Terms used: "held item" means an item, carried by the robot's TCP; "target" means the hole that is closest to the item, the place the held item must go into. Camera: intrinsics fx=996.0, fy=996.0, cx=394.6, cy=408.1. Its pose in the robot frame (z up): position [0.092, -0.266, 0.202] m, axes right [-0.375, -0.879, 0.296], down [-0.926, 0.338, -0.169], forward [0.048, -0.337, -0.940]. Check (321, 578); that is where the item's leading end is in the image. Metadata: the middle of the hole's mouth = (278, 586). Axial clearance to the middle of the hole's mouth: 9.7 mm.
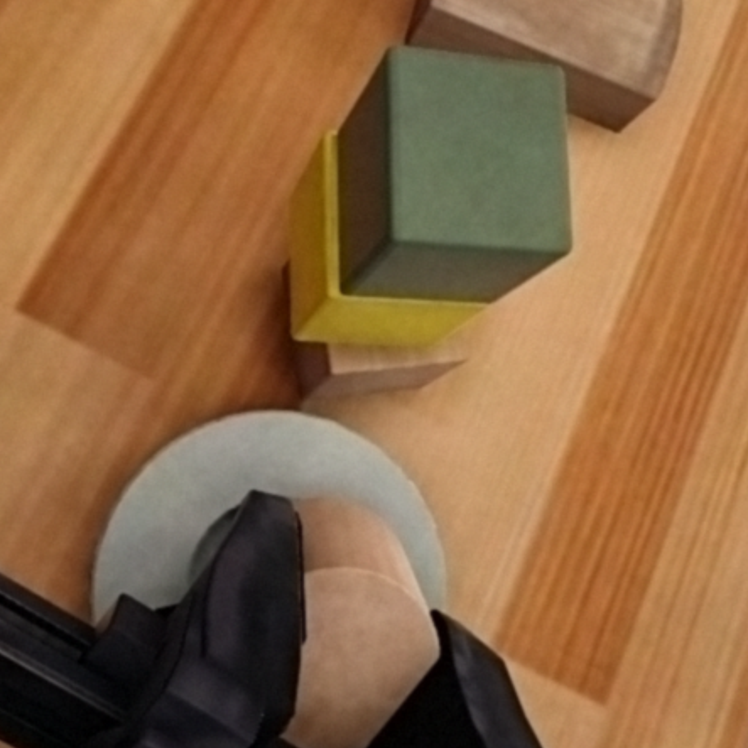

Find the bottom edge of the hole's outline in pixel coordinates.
(276, 681)

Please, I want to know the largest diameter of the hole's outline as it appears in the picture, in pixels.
186

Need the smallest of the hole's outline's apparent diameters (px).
180

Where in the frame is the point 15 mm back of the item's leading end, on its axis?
(328, 620)

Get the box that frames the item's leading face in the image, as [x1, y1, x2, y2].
[233, 496, 407, 656]

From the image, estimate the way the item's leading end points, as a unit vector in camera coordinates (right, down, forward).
[-0.14, -0.25, 0.96]

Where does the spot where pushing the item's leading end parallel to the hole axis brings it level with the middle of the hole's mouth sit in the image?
(308, 579)

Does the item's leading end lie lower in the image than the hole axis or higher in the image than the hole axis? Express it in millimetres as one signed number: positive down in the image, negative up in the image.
-1.3

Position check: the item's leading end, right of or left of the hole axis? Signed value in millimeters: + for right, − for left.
5.3

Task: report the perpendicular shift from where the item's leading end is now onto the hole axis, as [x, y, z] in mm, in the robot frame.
[0.8, 5.4, 0.0]

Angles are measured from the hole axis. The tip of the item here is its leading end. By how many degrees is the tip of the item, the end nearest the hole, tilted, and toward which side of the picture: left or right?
8° to the right

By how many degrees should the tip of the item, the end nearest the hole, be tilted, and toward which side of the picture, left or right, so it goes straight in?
8° to the left

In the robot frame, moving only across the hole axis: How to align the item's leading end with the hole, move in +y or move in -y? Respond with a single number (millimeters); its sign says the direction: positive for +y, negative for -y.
5.4

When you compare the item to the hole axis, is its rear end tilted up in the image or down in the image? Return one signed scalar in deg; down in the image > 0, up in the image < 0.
25

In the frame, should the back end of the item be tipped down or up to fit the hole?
up

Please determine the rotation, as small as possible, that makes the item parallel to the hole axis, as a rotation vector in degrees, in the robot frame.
[17, 20, 0]
